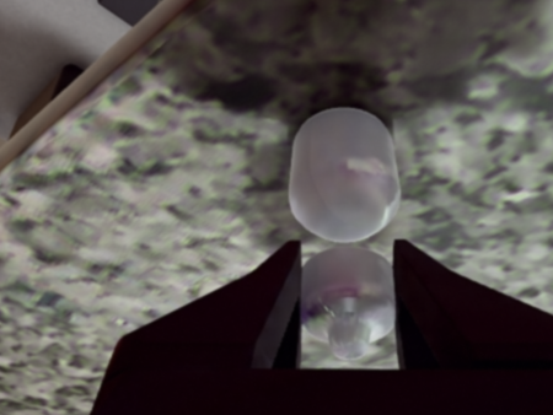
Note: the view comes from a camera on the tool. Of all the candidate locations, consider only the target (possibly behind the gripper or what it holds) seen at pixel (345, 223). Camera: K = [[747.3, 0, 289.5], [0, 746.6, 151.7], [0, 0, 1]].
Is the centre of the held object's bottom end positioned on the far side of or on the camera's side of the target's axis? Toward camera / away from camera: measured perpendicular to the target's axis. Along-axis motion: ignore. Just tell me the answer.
camera's side
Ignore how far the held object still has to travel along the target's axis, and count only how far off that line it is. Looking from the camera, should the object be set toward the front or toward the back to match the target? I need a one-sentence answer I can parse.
It should be set toward the back.
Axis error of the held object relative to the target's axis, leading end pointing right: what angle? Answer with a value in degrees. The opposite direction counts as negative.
0
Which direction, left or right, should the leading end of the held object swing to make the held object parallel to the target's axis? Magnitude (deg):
0°
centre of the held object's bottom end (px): (346, 274)
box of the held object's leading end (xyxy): [299, 244, 394, 302]
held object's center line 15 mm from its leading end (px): (348, 328)
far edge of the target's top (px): (346, 244)
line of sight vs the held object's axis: 53°
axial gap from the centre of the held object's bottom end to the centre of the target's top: 17 mm
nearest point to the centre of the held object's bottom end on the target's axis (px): (347, 278)
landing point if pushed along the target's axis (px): (345, 219)
